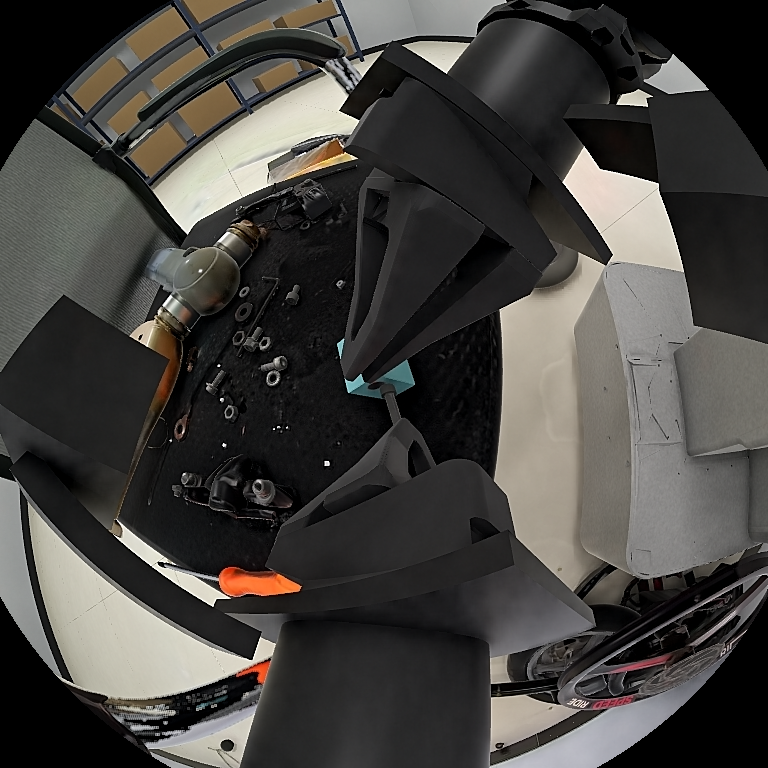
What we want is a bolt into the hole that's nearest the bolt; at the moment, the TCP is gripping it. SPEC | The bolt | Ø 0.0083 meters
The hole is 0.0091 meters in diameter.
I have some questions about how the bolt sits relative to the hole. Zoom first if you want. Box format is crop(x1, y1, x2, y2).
crop(350, 350, 450, 450)
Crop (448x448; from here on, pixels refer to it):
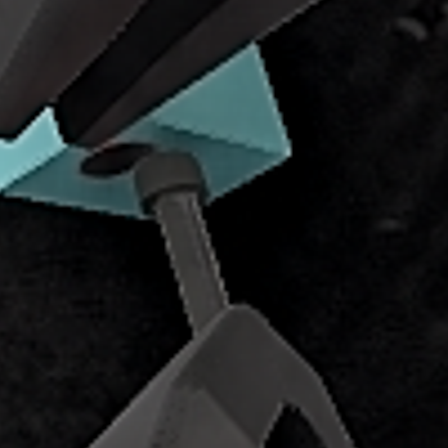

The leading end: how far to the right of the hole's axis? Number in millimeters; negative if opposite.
5.0

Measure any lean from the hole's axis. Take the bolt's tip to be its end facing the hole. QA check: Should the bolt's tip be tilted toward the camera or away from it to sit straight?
The tip should be tilted 8° toward the camera.

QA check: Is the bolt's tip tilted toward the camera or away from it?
The tip is tilted 8° away from the camera.

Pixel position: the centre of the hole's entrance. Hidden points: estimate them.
(117, 160)

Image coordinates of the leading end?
(163, 164)

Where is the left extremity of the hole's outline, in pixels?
(79, 170)

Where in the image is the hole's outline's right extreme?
(155, 149)

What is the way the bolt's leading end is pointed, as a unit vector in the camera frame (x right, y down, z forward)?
[-0.24, -0.82, 0.51]

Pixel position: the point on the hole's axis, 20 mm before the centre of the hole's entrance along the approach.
(161, 319)

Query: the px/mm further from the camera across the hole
3.3

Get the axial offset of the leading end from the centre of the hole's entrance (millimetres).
2.3 mm

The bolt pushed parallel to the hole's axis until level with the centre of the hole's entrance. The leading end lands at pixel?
(158, 147)

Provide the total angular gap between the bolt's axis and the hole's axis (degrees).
8°
